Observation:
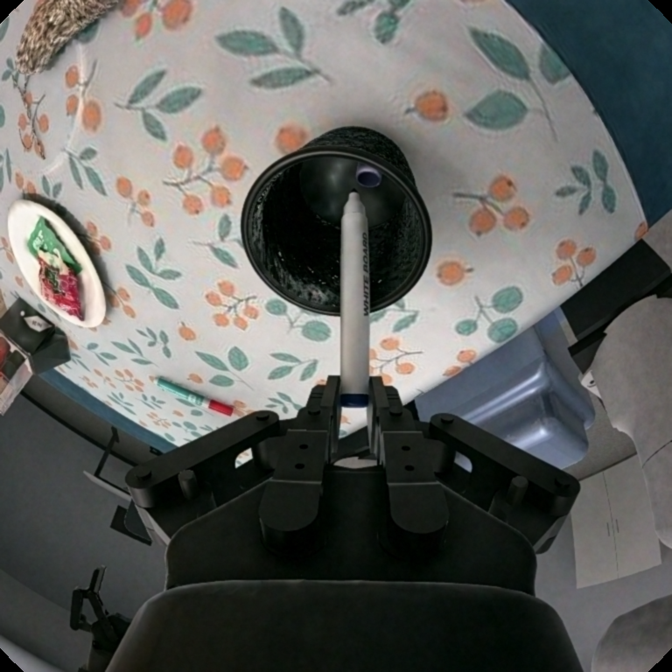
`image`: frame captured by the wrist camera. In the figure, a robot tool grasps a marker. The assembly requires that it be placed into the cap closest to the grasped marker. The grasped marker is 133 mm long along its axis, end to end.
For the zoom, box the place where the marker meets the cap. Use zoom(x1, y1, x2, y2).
zoom(300, 150, 400, 250)
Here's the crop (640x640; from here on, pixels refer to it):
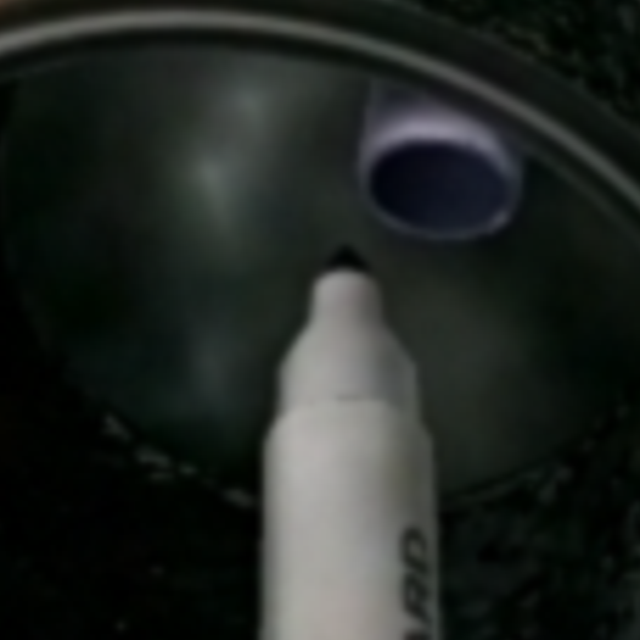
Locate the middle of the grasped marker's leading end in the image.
(345, 250)
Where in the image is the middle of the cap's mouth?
(437, 188)
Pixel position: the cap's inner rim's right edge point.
(507, 200)
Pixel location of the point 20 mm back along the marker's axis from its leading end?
(347, 399)
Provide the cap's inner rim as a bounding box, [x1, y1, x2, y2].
[368, 143, 507, 232]
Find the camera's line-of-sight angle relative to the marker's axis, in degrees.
46
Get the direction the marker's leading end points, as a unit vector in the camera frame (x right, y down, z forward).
[0.02, -0.95, 0.30]
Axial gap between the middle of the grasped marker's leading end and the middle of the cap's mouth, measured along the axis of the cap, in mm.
3 mm
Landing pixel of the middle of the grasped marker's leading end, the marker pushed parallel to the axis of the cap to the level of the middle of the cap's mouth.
(349, 227)
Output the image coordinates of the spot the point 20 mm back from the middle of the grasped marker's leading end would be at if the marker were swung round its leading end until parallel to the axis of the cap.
(319, 408)
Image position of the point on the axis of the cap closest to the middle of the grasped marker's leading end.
(434, 212)
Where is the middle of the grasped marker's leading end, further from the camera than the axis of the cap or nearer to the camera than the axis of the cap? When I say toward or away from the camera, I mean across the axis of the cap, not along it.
Further
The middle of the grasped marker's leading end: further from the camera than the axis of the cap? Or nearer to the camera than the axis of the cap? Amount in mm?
8 mm further
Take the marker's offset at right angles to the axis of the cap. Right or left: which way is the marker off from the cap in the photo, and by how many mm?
Left, 8 mm
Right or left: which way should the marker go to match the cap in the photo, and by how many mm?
Right, 8 mm
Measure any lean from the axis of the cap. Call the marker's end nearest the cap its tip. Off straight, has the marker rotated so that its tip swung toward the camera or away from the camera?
Away from the camera
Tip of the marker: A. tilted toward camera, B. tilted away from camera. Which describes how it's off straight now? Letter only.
B
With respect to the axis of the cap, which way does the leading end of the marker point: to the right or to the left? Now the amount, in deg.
7 deg left
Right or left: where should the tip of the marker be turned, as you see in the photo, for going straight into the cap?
right
